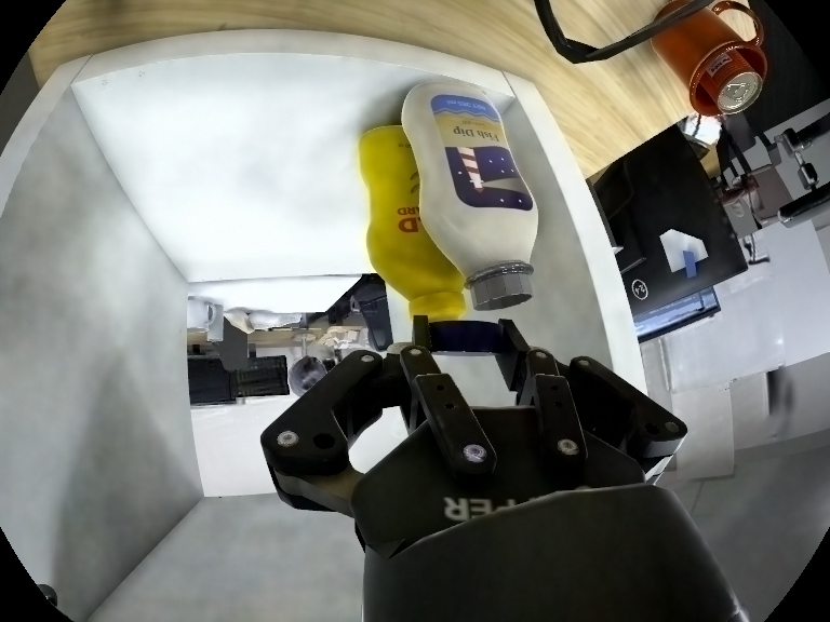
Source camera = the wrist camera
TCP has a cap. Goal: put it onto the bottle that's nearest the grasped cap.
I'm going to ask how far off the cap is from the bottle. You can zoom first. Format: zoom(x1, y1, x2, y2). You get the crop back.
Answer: zoom(310, 200, 580, 470)
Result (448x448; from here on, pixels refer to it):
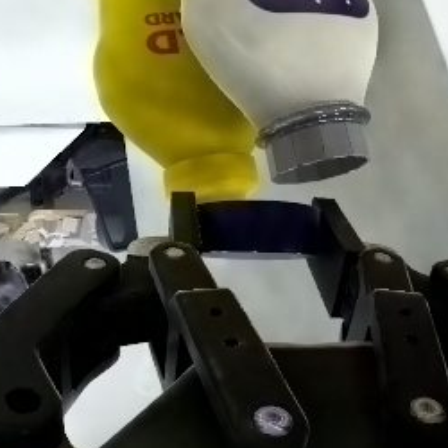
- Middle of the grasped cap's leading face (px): (254, 210)
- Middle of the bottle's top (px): (322, 171)
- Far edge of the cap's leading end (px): (260, 219)
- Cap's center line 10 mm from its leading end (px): (254, 242)
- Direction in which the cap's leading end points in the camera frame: [0.04, -0.98, 0.19]
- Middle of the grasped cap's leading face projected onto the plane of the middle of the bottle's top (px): (248, 179)
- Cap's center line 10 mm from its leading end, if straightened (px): (260, 242)
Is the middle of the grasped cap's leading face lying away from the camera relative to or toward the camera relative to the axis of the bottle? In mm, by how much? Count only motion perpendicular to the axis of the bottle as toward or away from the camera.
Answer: Can't tell exactly from this view: somewhere between 13.0 mm toward and 1.0 mm toward. I'd look again from closer, or from another side.
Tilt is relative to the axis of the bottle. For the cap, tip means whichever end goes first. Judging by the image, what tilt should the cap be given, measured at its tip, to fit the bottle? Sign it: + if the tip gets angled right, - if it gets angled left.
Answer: -12°
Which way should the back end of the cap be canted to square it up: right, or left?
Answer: It should be canted right.
